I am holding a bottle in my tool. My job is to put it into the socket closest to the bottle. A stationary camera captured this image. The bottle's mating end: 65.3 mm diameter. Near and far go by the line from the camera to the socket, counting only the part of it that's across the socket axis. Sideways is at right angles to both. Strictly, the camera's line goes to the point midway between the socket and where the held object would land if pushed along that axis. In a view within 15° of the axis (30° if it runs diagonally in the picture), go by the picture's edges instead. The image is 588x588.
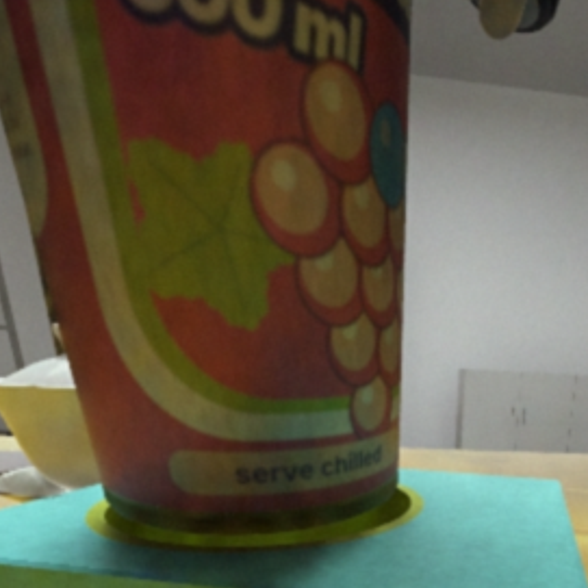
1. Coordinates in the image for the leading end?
x=265, y=479
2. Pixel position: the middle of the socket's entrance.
x=272, y=499
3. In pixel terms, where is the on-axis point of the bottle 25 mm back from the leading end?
x=254, y=373
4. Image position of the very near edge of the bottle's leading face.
x=269, y=536
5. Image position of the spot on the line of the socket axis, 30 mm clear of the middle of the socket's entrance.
x=262, y=372
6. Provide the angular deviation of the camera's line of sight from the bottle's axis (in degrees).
71°
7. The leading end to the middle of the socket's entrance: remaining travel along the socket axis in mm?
5 mm
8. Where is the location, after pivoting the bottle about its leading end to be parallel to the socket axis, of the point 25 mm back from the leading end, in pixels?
x=256, y=372
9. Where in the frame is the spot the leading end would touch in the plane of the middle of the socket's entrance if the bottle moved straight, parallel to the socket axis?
x=267, y=499
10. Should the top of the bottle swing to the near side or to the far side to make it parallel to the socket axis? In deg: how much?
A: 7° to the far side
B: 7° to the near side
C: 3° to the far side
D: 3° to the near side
A
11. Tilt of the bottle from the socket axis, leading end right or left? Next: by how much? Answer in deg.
right, 1°
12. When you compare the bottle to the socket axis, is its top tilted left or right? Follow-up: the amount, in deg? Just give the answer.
left, 1°
